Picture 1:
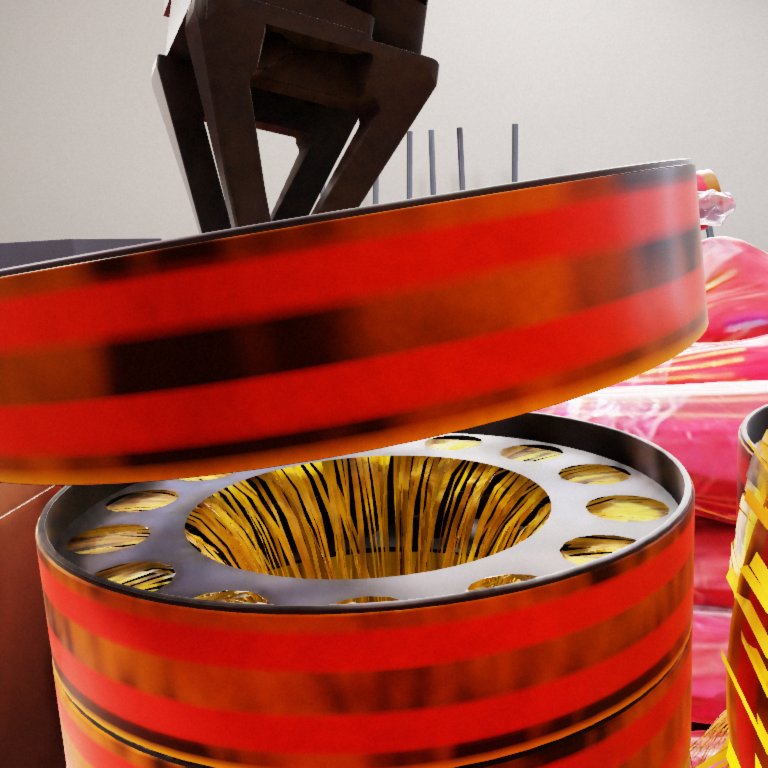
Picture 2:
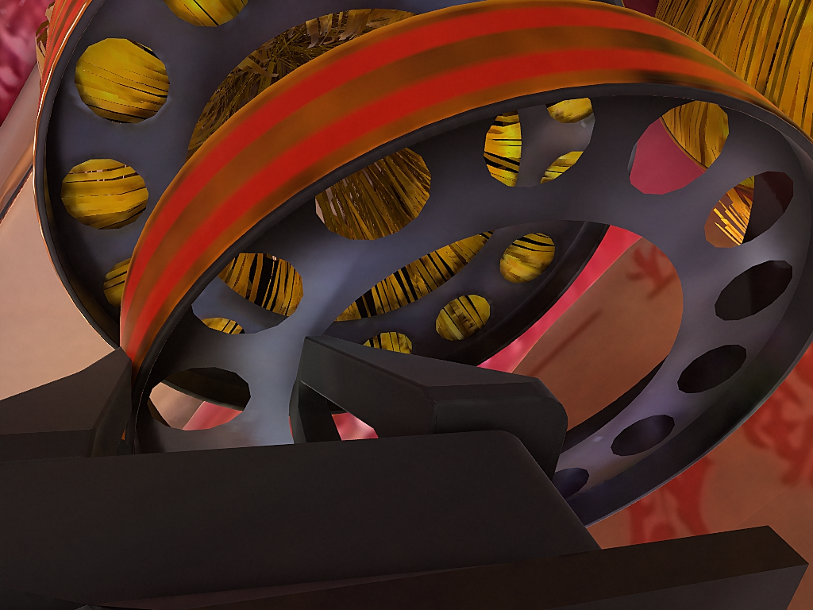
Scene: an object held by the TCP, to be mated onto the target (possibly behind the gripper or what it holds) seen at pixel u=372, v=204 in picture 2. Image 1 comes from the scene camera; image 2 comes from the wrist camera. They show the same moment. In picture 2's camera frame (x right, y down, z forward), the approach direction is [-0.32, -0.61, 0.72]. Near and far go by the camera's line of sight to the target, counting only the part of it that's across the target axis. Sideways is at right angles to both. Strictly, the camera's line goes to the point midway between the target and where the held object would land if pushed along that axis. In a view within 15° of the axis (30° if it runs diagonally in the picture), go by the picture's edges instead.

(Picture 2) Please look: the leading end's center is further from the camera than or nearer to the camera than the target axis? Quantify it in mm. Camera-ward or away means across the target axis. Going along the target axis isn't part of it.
21.3 mm further

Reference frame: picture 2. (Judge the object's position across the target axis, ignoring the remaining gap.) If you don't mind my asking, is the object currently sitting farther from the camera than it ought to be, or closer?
farther

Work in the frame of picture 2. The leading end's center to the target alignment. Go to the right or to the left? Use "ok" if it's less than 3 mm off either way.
Left

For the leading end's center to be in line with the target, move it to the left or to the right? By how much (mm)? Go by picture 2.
5.8 mm left

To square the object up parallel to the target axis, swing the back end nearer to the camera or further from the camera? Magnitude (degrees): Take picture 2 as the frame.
4° nearer

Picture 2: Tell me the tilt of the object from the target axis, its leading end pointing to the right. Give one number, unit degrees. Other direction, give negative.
5
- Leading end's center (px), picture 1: [331, 361]
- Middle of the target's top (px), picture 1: [366, 469]
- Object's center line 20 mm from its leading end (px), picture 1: [316, 277]
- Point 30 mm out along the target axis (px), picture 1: [359, 360]
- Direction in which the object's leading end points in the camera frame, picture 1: [0.16, 0.97, 0.20]
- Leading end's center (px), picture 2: [462, 316]
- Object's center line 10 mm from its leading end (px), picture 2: [475, 345]
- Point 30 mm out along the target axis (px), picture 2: [407, 267]
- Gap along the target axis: 33.3 mm
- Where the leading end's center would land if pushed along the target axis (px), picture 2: [420, 246]
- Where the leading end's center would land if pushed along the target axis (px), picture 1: [341, 495]
